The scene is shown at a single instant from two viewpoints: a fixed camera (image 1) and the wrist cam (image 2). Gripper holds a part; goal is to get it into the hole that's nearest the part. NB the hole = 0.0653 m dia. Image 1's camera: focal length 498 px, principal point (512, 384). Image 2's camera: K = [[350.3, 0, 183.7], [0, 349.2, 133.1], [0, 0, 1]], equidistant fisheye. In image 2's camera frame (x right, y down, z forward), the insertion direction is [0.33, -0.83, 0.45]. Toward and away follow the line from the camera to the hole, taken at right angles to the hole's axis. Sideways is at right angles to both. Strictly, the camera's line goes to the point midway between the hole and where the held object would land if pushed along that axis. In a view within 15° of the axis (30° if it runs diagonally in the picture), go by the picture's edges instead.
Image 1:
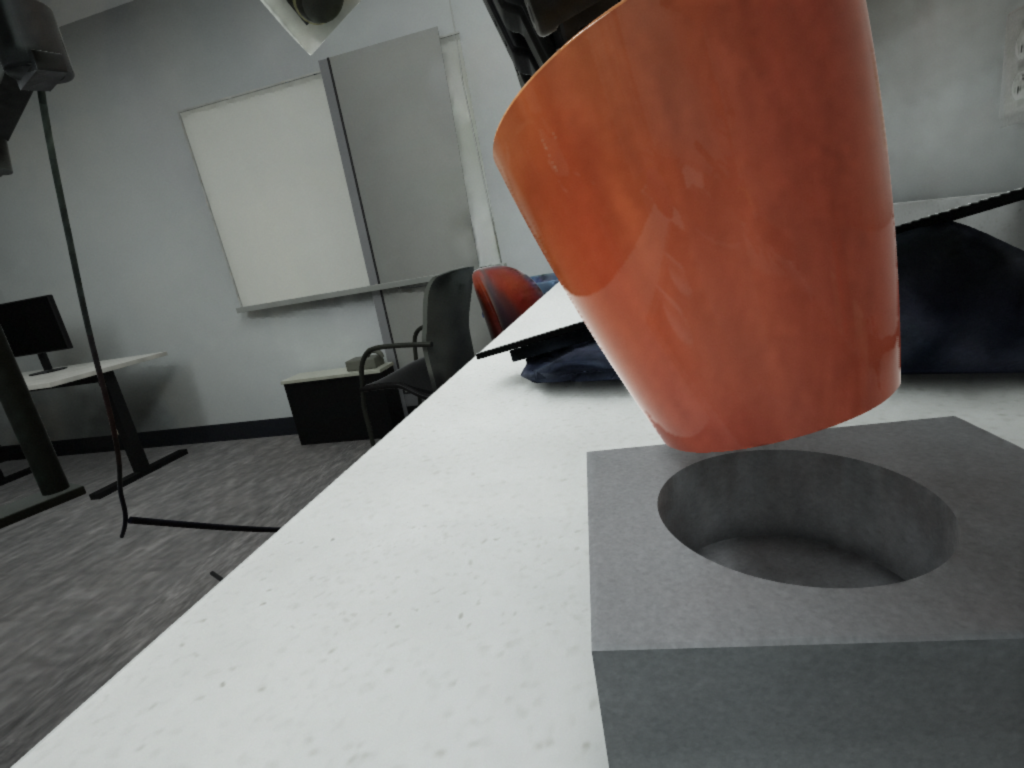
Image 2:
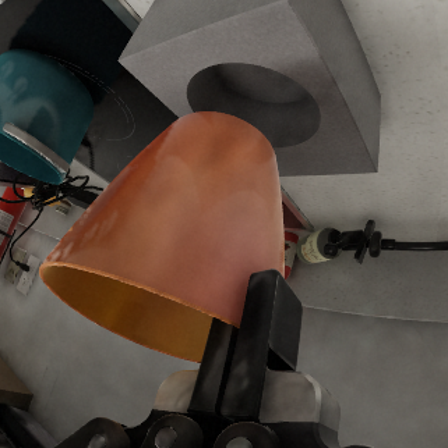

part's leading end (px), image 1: (770, 412)
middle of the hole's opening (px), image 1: (789, 502)
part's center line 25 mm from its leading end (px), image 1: (734, 311)
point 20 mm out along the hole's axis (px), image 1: (787, 430)
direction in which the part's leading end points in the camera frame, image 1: [0.36, 0.93, 0.04]
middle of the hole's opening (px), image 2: (252, 111)
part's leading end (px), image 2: (219, 155)
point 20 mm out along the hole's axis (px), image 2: (241, 147)
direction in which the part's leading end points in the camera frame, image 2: [0.32, -0.65, 0.68]
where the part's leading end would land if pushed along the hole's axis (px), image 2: (235, 105)
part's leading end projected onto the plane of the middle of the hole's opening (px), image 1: (774, 516)
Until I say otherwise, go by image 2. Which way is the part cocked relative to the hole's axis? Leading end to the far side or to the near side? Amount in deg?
17° to the far side
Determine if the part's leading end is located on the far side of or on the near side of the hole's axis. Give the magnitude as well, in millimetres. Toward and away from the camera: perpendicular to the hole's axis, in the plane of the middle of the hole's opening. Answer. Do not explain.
0.5 mm to the near side
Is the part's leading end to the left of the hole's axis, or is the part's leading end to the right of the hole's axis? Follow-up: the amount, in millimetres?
8.2 mm left
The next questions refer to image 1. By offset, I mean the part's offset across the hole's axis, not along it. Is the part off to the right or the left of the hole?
It's off to the left.
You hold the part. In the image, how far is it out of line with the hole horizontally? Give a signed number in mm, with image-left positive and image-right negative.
+3.5 mm
